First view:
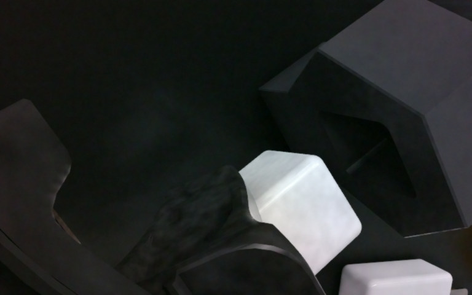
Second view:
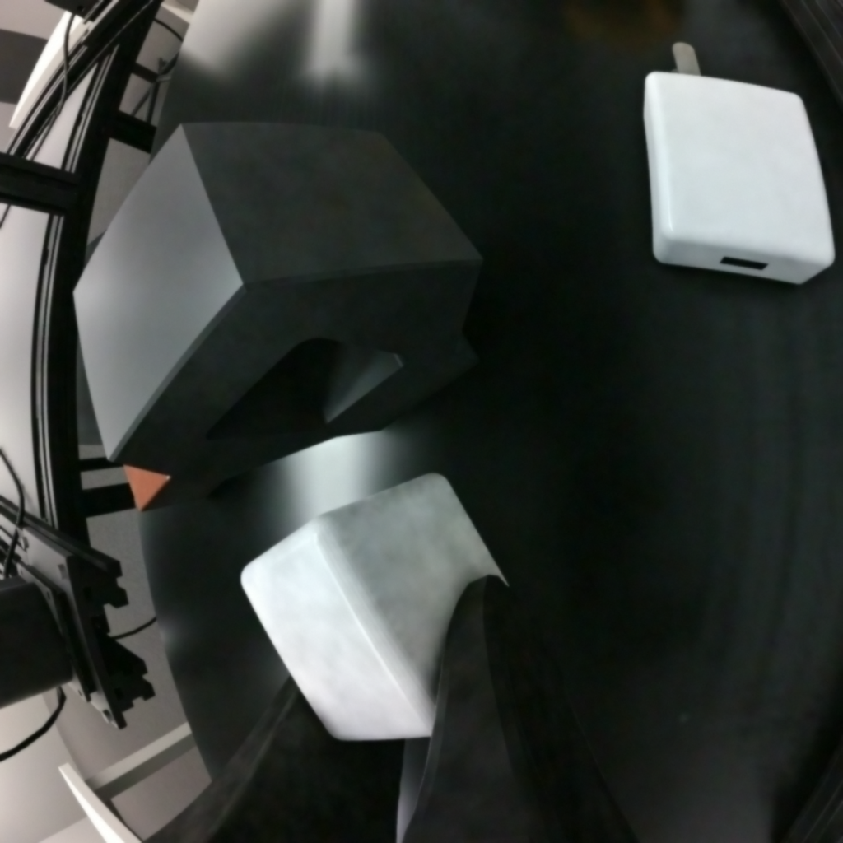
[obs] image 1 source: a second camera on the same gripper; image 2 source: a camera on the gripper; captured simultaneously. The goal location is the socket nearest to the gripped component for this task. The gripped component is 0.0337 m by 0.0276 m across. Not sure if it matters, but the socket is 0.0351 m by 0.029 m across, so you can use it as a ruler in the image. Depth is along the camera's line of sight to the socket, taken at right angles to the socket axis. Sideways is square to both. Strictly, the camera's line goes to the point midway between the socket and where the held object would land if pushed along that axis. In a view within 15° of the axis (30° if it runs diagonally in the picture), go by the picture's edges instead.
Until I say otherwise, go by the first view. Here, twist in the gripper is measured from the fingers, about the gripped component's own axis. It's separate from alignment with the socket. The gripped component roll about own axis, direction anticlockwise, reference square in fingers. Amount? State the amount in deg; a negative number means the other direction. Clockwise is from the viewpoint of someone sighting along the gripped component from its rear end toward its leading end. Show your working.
Across its leading end, its midline runs from (292, 149) to (335, 218)
Square in the fingers, that would run from (295, 150) to (332, 217)
So it's rolled about 8° anticlockwise
=> 8

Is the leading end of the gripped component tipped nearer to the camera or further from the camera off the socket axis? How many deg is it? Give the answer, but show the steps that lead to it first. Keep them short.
Leading end at (314, 184)
10 mm back along its center line: (290, 205)
If it were straight, that would be at (289, 204)
The difference has a component of 0.1 px nearer to the camera
At about 0.92 px/mm, that's 0.1 / 0.92 = 0.1 mm
Its rear end leans asin(0.1 / 10) = 1° that way, so its leading end points further from the camera
=> further, 1°

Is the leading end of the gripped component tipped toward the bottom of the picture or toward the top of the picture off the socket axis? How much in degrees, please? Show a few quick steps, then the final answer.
Leading end at (314, 184)
10 mm back along its center line: (290, 205)
If it were straight, that would be at (289, 204)
The difference has a component of 0.8 px toward the bottom of the picture
At about 3.4 px/mm, that's 0.8 / 3.4 = 0.2 mm
Its rear end leans asin(0.2 / 10) = 1° that way, so its leading end points toward the top of the picture
=> up, 1°

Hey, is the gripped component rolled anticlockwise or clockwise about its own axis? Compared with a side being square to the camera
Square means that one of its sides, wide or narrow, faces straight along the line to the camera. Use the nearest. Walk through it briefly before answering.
Across its leading end, its midline runs from (292, 149) to (335, 218)
Square to the camera, that would run from (285, 151) to (344, 218)
So it's rolled about 24° clockwise
=> clockwise

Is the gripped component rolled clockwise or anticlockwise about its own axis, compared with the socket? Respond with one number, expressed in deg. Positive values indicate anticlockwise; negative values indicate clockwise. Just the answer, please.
9

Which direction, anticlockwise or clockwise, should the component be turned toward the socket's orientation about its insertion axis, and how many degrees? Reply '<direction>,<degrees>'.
clockwise,9

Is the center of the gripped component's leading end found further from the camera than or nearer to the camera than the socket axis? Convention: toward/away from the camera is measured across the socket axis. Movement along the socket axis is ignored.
nearer

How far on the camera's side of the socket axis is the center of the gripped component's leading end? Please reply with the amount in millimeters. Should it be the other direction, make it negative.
5.6
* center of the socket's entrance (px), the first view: (364, 152)
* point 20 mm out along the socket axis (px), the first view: (319, 189)
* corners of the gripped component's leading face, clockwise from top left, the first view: (268, 147), (321, 152), (368, 228), (309, 210)
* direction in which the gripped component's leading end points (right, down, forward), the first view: [0.76, -0.59, 0.28]
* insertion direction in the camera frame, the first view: [0.77, -0.58, 0.26]
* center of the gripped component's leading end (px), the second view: (340, 518)
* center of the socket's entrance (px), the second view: (313, 395)
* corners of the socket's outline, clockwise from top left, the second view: (198, 441), (307, 334), (413, 358), (318, 430)
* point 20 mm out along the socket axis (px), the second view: (364, 491)
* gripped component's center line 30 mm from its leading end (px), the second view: (426, 666)
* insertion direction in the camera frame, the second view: [-0.49, -0.85, 0.18]
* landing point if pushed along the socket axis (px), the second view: (284, 409)
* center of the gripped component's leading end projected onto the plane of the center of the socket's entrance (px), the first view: (366, 142)
